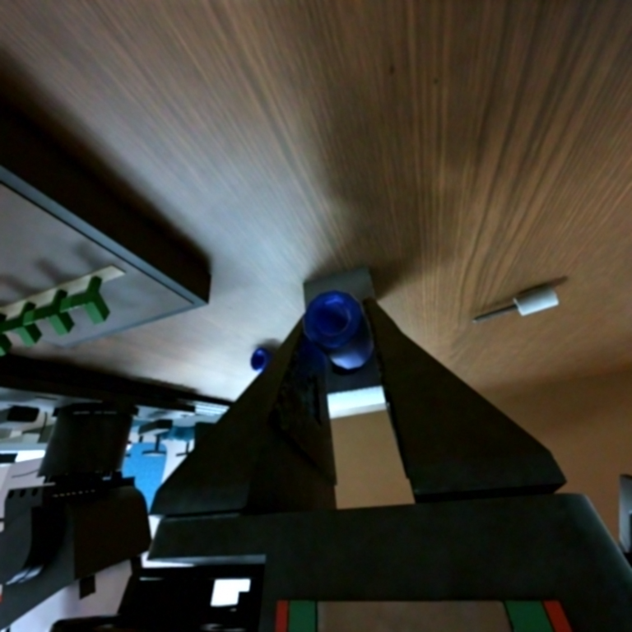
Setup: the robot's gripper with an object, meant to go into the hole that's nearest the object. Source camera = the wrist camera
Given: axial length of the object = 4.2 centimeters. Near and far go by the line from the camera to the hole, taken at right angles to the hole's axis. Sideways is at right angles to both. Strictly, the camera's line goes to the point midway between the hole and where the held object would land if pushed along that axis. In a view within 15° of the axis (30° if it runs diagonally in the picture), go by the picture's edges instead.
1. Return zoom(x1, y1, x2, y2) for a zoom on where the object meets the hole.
zoom(280, 260, 430, 410)
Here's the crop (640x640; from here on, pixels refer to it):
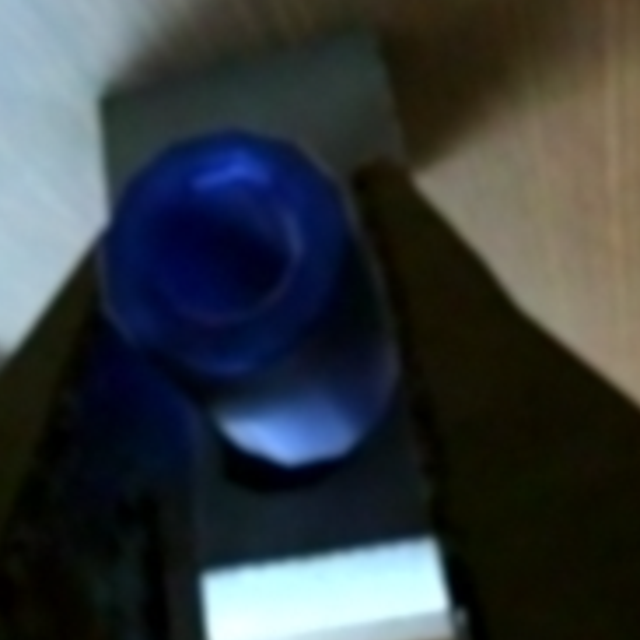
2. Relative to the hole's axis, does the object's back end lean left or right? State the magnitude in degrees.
3 degrees left
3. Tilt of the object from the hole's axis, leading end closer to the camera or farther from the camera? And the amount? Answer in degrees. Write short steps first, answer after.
If it were straight, the object would be seen about 21° from end-on
It's seen about 17° from end-on
Its back end leans 21 - 17 = 4° closer to the camera, so its leading end points farther from the camera
Answer: 4 degrees farther
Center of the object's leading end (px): [300, 366]
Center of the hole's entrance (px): [273, 396]
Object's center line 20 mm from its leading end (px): [268, 317]
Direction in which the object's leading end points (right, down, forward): [0.28, 0.35, 0.90]
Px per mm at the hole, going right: 8.4
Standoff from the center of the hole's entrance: 3.5 mm
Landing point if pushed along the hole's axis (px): [305, 376]
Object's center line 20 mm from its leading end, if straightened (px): [270, 299]
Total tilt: 5 degrees
